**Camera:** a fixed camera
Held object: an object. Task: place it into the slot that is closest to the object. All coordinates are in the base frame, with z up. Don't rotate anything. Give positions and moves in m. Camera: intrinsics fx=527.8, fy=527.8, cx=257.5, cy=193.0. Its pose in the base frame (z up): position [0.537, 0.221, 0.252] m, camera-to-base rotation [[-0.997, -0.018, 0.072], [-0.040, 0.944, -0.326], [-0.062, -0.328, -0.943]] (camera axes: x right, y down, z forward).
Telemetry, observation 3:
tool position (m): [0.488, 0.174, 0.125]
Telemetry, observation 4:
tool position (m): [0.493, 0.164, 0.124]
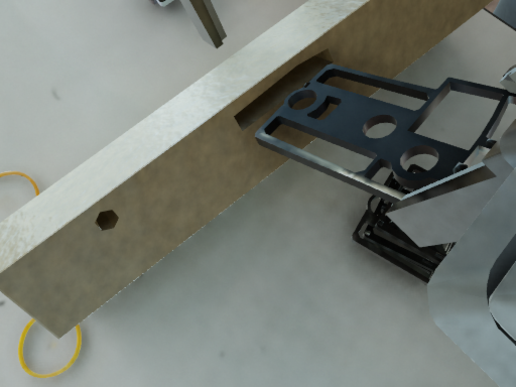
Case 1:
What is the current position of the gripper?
[0.493, 0.164, 0.124]
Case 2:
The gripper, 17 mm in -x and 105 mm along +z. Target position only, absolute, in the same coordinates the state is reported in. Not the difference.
[0.476, 0.164, 0.229]
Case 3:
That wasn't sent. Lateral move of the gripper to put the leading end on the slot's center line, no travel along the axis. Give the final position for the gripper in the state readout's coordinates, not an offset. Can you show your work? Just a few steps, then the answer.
Now at [0.493, 0.164, 0.124]
Move by [-0.003, -0.003, 0.000]
x: 0.493 - 0.003 = 0.490
y: 0.164 - 0.003 = 0.161
z: 0.124 + 0.000 = 0.124
=> [0.490, 0.161, 0.124]
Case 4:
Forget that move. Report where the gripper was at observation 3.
[0.488, 0.174, 0.125]
